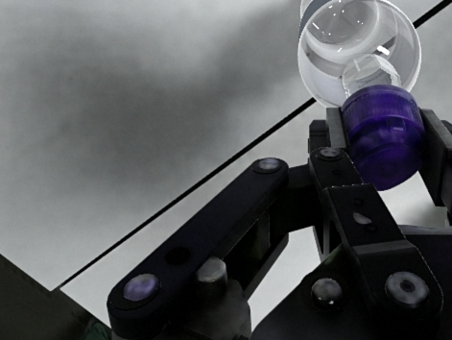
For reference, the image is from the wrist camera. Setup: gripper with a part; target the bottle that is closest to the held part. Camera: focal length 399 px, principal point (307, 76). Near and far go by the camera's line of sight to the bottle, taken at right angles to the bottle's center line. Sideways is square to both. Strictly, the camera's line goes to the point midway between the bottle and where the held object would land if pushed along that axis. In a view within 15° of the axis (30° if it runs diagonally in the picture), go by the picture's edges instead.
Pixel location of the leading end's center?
(378, 114)
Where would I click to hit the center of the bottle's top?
(374, 93)
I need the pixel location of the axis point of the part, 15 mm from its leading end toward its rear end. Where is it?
(383, 142)
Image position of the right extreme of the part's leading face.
(417, 103)
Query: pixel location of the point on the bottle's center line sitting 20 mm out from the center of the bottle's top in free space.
(382, 111)
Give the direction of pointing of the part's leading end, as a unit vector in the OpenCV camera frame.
[0.01, -0.62, 0.79]
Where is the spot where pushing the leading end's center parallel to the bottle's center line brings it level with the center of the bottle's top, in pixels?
(370, 94)
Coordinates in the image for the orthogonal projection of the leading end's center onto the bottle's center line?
(382, 112)
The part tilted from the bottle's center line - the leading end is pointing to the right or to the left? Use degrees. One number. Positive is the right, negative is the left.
8.3
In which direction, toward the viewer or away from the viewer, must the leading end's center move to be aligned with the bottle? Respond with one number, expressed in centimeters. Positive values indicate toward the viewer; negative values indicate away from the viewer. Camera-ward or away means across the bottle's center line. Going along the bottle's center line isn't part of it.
0.00
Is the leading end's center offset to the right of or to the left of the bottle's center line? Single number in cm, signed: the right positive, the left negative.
-0.20
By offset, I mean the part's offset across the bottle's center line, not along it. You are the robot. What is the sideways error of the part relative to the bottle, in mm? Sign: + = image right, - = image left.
-2.0 mm
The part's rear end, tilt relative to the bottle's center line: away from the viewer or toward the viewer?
away
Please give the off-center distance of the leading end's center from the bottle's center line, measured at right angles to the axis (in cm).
0.20
